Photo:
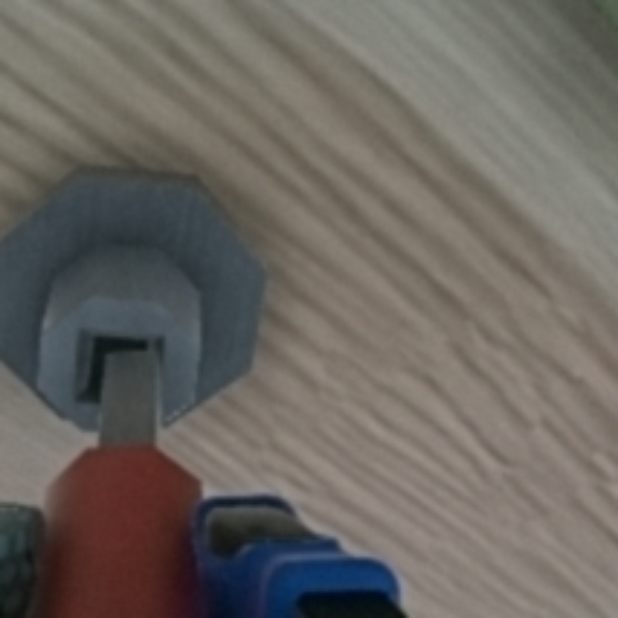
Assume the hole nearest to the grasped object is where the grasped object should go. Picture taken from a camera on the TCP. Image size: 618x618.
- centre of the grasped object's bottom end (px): (134, 368)
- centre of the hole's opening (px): (118, 369)
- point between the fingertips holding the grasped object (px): (126, 545)
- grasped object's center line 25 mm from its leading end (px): (128, 463)
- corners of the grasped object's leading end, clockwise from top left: (108, 348), (157, 346), (159, 387), (112, 389)
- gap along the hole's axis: 2.0 mm
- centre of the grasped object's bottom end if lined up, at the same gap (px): (117, 376)
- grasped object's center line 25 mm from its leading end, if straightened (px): (127, 462)
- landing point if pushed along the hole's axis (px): (135, 361)

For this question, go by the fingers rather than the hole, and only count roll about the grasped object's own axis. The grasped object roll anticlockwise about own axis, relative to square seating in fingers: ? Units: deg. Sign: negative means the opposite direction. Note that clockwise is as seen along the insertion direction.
1.1

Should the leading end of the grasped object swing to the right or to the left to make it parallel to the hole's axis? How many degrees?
0.2° right

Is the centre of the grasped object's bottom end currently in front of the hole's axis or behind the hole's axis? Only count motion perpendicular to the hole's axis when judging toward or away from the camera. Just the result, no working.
in front

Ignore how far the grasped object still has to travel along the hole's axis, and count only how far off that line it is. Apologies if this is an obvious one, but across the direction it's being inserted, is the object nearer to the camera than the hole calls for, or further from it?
nearer

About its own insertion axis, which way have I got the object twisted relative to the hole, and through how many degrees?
Counterclockwise, through 8.9 degrees.

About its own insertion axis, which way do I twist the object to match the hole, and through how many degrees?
Clockwise, through 8.9 degrees.
